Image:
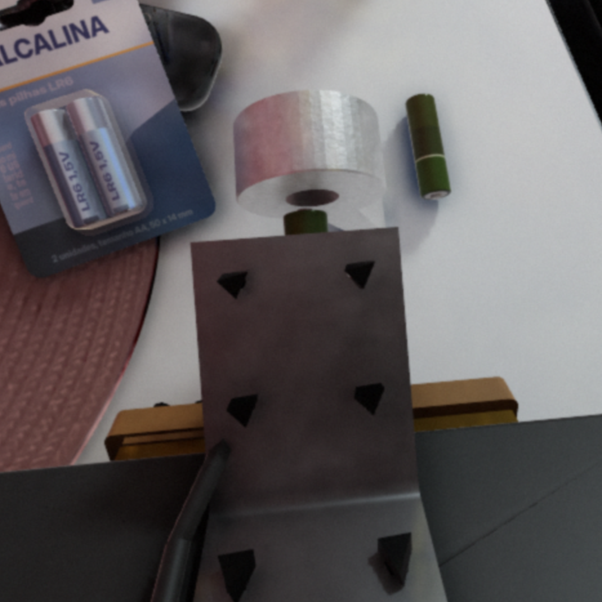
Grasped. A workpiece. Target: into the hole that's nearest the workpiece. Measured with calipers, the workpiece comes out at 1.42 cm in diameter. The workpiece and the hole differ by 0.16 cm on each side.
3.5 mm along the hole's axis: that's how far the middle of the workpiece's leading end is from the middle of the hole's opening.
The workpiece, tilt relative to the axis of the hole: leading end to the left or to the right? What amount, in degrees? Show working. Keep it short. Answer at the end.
Leading end at x=304, y=209
10 mm back along its center line: x=307, y=240
If it were straight, that would be at x=307, y=239
The difference has a component of 0.1 px to the right
At about 3.15 px/mm, that's 0.1 / 3.15 = 0.0 mm
Its tail end leans asin(0.0 / 10) = 0° that way
=> 0°

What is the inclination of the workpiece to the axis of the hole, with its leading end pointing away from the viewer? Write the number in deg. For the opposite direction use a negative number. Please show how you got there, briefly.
If it were straight, the workpiece would be seen about 73° from end-on
It's seen about 79° from end-on
Its tail end leans 79 - 73 = 6° away from the viewer, so its leading end points toward the viewer
=> -6
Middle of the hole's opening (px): x=312, y=198
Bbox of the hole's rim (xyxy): [285, 189, 338, 206]
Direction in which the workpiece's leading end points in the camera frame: [-0.09, -0.98, 0.15]
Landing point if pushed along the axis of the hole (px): x=303, y=199
